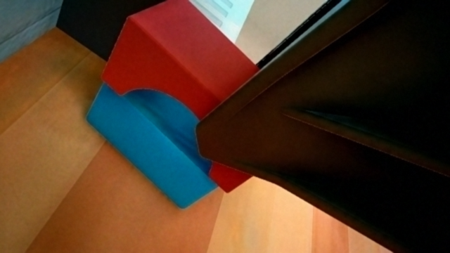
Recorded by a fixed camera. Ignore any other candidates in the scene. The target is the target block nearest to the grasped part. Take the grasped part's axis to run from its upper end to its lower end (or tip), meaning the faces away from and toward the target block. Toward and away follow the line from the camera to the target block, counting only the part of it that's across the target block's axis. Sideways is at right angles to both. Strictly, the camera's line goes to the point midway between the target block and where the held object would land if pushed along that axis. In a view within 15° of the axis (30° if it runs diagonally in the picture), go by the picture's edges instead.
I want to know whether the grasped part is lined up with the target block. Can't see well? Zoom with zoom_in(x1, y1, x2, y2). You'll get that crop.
zoom_in(30, 23, 260, 253)
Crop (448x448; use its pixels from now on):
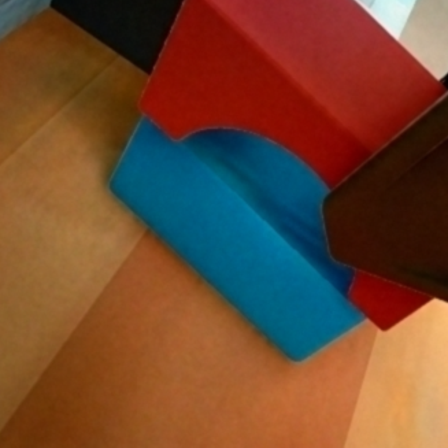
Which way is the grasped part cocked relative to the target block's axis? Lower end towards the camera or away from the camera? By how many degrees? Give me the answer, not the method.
away, 1°
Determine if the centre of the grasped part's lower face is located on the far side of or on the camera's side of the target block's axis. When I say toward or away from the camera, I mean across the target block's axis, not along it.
camera's side
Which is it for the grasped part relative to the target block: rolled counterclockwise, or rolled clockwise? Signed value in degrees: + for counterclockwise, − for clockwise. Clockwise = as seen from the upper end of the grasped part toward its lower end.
1
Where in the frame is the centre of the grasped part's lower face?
(303, 181)
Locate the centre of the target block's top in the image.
(300, 176)
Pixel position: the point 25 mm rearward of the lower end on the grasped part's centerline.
(372, 104)
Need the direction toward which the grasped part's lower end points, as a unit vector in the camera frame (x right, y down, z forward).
[-0.55, 0.51, 0.67]
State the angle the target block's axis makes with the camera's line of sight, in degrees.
46°
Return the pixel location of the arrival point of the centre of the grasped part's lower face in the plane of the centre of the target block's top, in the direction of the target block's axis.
(298, 187)
